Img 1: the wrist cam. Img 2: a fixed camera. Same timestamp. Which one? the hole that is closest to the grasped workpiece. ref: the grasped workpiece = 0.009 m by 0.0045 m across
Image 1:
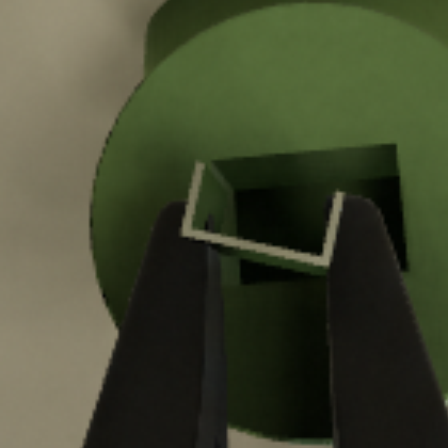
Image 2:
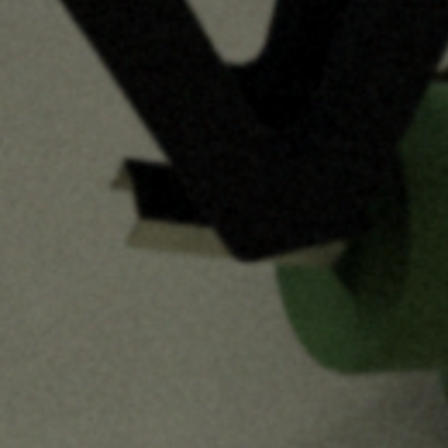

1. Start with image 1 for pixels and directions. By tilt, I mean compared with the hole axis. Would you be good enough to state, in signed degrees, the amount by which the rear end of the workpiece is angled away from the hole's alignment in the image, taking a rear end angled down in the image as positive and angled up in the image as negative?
+5°
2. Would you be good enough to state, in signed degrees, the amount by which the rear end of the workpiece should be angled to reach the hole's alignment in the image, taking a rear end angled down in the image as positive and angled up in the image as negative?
-5°
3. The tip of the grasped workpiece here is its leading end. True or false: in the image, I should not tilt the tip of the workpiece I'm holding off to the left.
True
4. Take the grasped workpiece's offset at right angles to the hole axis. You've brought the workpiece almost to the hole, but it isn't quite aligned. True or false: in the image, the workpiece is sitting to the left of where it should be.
True
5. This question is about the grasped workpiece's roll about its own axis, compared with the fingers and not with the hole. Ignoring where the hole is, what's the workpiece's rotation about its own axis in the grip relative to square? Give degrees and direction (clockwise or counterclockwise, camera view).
14° clockwise
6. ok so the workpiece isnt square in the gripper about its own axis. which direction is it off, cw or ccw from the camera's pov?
cw
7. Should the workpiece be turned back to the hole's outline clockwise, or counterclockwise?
counterclockwise
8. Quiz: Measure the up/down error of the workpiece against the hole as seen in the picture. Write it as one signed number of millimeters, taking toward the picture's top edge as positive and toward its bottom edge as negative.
-2 mm
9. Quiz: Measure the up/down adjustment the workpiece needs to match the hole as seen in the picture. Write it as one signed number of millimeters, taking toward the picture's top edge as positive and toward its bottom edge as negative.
+2 mm
